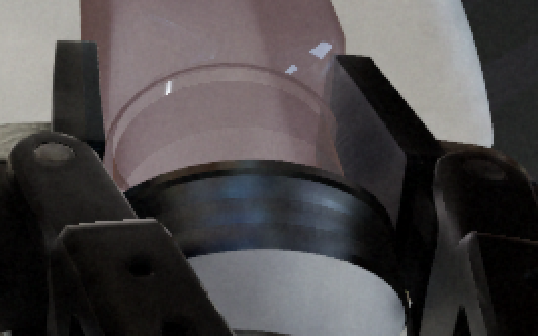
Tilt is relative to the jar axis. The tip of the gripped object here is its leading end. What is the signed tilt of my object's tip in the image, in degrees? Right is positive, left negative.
2°
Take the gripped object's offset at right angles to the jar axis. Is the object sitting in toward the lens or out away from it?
in
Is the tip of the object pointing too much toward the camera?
Yes
